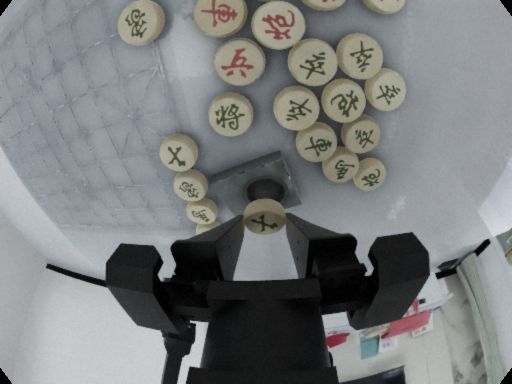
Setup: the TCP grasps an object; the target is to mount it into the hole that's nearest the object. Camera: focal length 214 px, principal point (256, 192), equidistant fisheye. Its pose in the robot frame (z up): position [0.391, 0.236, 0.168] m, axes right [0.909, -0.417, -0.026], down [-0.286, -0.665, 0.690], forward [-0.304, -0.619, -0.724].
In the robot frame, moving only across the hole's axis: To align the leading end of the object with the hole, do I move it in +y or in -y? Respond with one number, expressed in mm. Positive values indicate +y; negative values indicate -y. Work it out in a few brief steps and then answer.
Move right ≈ 1.0 mm, along [0.92, -0.39, 0.00]
Move away from the camera ≈ 5.2 mm, along [-0.39, -0.92, 0.00]
y: 1.0 × -0.39 + 5.2 × -0.92 = -5.2 mm
Answer: -5.2
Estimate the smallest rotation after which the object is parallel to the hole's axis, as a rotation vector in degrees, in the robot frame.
[-1, 0, 0]
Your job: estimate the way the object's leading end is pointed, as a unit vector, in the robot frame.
[0.00, 0.01, -1.00]
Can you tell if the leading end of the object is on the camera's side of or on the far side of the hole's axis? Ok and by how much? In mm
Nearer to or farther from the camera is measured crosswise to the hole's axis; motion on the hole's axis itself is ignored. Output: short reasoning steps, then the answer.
Leading end at (264, 211), hole at (265, 193)
Gap along the axis ≈ 28.6 mm
Pushed straight in, it lands at (264, 189)
Its miss has a component of 3.8 px towards the camera
Scale that way ≈ 0.73 px/mm
Offset = 3.8 / 0.73 = 5.2 mm
Answer: camera's side, 5.2 mm
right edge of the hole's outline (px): (284, 193)
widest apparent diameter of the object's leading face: 39 px
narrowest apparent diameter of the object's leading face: 26 px
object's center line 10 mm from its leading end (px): (264, 220)
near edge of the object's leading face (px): (264, 198)
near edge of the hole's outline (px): (265, 178)
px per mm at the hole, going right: 1.0
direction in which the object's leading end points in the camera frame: [0.02, -0.70, 0.72]
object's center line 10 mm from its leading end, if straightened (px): (264, 220)
